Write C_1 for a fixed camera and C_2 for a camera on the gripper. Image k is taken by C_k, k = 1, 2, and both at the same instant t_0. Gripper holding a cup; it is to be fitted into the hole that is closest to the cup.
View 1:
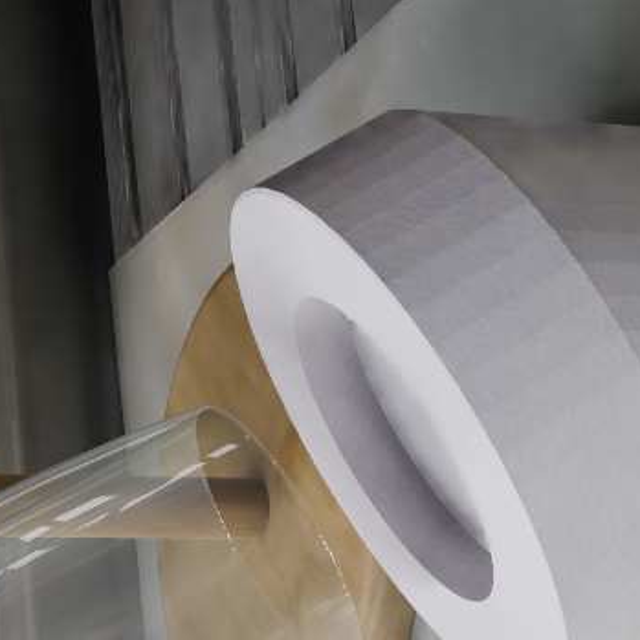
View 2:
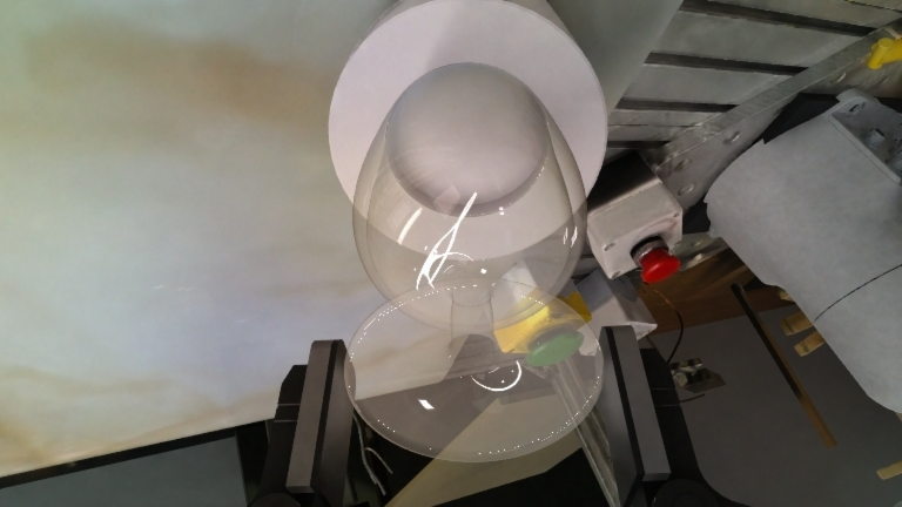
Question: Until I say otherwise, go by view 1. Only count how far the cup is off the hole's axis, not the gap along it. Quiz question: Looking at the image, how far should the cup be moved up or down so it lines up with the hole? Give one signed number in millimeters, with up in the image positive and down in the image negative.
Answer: +4.7 mm
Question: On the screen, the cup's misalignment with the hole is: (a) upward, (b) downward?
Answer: (b) downward
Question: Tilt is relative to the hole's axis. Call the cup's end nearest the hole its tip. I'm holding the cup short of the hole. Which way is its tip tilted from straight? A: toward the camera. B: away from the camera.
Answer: B
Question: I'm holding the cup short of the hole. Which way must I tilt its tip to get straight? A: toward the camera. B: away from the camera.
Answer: A
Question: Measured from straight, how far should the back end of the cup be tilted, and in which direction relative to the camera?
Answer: 2°, away from the camera
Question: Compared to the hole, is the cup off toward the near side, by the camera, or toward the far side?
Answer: Toward the far side, 12.4 mm.
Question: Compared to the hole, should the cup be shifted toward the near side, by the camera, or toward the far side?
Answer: Toward the near side, 12.4 mm.
